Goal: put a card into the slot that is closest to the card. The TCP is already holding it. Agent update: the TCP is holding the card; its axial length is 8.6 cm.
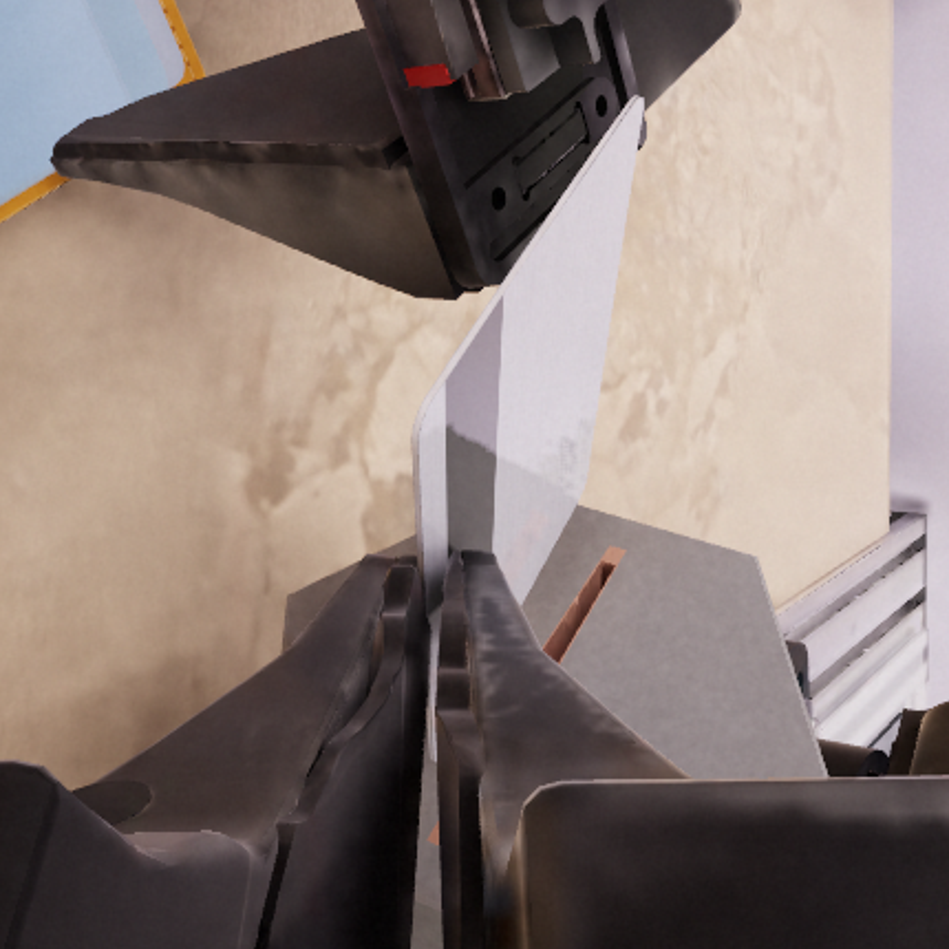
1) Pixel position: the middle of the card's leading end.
x=513, y=616
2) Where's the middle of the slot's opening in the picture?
x=536, y=678
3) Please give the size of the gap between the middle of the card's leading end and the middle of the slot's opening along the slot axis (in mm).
8.4 mm
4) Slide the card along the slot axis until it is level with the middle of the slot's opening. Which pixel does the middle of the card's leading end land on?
x=515, y=652
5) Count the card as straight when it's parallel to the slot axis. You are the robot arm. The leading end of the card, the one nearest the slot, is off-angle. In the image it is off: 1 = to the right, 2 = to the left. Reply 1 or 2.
2
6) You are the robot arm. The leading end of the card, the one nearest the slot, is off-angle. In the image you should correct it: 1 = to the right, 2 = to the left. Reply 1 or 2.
1
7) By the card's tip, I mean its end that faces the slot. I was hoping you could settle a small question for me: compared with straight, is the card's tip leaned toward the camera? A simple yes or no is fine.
No
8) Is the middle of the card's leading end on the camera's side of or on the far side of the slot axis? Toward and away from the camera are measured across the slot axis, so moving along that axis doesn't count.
Far side
